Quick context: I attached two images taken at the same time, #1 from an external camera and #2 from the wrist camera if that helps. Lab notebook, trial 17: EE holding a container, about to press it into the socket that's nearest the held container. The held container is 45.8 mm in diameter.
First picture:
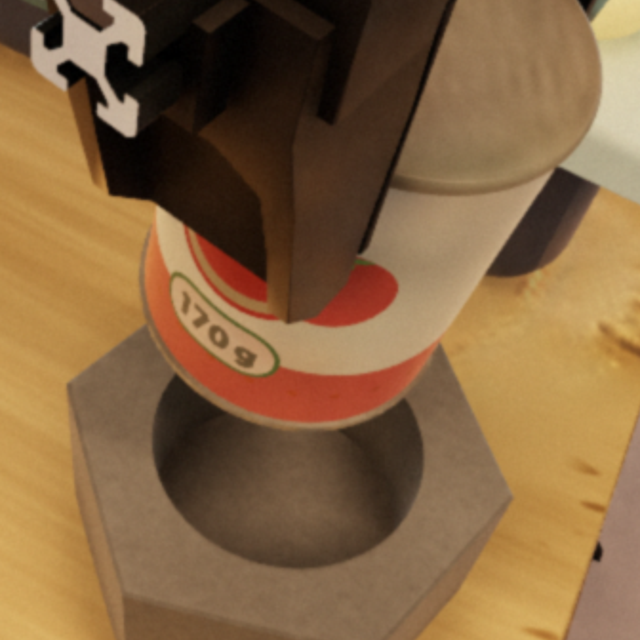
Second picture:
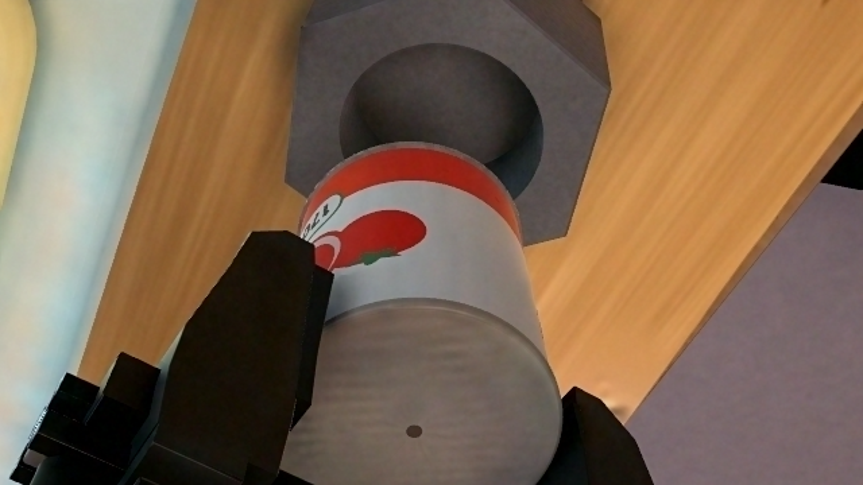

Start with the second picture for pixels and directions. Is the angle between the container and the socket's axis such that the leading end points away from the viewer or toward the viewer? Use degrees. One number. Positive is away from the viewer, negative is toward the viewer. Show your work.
If it were straight, the container would be seen about 35° from end-on
It's seen about 29° from end-on
Its rear end leans 35 - 29 = 6° toward the viewer, so its leading end points away from the viewer
=> 6
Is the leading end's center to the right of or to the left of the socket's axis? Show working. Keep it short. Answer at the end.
Leading end at (410, 243), socket at (440, 139)
Gap along the axis ≈ 37.0 mm
Pushed straight in, it lands at (425, 154)
Its miss has a component of 12.9 px to the left
Scale that way ≈ 4.3 px/mm
Offset = 12.9 / 4.3 = 3.0 mm
=> Left
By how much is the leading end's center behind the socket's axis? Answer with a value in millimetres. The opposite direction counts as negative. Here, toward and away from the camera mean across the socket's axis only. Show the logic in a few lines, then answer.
The second picture: leading end at (410, 243), socket at (440, 139)
The first picture: leading end at (292, 290), socket at (289, 442)
Let g be the gap along the axis, d the offset away from the second picture's camera, and s the offset to the right in the second picture
s ≈ -3.0 mm
In the second picture it looks 21.9 mm out along the axis: 0.48 g + 0.88 d + 0.01 s = 21.9
In the first picture it looks -4.8 mm across the axis (right is positive): -1.0 d + 0.03 s = -4.8
Solving: g = 37.1 mm, d = 4.7 mm
=> 4.7
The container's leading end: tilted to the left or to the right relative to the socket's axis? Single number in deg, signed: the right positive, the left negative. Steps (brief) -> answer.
Leading end at (410, 243)
50 mm back along its center line: (413, 395)
If it were straight, that would be at (380, 415)
The difference has a component of 29.6 px to the right
At about 6.18 px/mm, that's 29.6 / 6.18 = 4.8 mm
Its rear end leans asin(4.8 / 50) = 6° that way, so its leading end points to the left
=> -6
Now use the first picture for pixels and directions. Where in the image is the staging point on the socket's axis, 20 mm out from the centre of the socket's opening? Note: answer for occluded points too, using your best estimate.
(304, 377)
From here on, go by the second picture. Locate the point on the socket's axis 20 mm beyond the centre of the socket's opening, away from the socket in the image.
(434, 183)
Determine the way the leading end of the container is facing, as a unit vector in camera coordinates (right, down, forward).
[-0.03, -0.49, 0.87]
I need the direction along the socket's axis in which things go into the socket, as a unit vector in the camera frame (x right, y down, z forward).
[0.08, -0.56, 0.82]
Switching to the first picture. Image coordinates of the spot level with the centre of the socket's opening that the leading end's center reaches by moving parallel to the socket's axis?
(265, 421)
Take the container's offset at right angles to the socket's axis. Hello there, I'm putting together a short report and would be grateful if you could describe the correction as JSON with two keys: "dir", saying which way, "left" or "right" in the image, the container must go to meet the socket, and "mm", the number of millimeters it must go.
{"dir": "right", "mm": 4.8}
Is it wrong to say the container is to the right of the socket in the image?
Yes
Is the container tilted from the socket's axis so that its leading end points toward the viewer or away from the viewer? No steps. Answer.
Away
